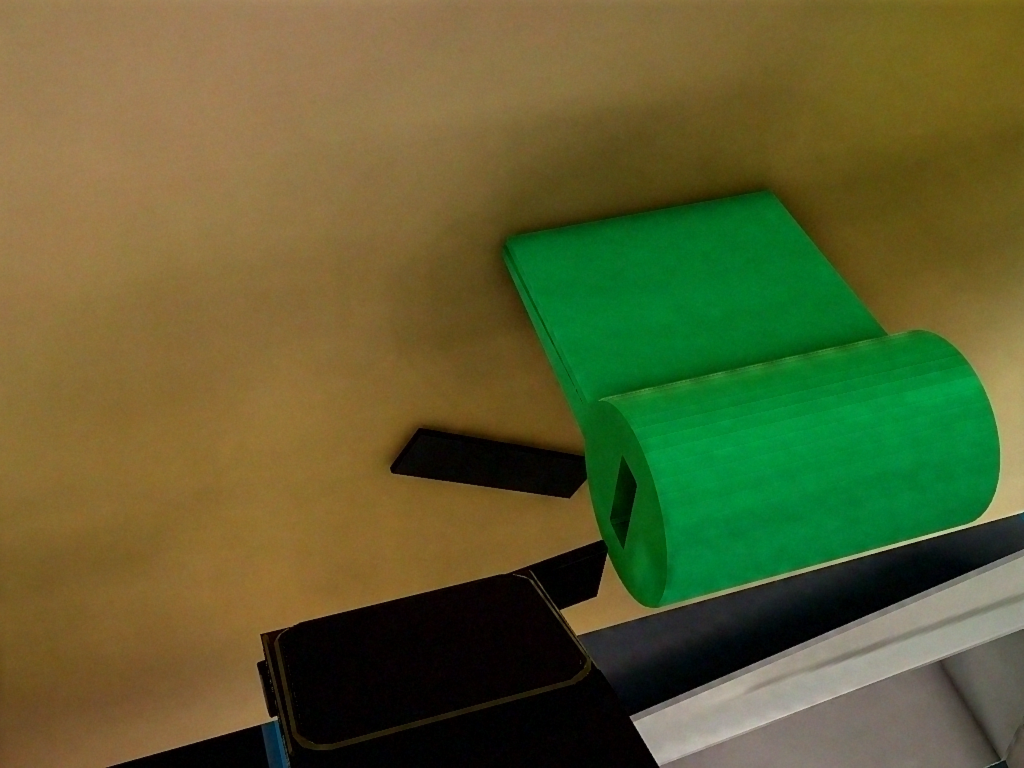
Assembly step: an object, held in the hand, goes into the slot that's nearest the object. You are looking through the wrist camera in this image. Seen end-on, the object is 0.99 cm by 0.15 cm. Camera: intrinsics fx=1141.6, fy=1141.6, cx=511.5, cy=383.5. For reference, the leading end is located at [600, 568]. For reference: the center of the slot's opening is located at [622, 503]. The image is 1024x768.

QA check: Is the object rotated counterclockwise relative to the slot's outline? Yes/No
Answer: No

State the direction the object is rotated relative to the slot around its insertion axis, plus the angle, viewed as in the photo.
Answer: clockwise, 2°

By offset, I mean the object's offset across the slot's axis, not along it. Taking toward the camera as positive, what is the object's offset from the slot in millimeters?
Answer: 3.2 mm

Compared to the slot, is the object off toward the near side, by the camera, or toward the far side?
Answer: Toward the near side, 3.2 mm.

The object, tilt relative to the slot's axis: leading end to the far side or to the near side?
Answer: Far side

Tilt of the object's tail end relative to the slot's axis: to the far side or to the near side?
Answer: Near side

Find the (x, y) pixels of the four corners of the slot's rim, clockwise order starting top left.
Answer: [622, 453], [637, 484], [623, 550], [609, 520]

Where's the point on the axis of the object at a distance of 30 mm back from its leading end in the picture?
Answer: [339, 663]

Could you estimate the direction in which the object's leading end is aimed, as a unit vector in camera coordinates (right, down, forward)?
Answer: [0.91, -0.27, 0.31]

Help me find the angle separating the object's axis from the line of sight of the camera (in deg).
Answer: 71 degrees

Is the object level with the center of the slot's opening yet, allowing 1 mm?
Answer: No

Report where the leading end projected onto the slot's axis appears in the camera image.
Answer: [578, 514]

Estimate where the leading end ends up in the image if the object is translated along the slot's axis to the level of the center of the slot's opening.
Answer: [646, 556]

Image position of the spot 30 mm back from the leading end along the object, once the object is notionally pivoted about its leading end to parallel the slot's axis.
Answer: [330, 638]

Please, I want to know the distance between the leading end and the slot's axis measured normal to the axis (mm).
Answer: 7.2 mm
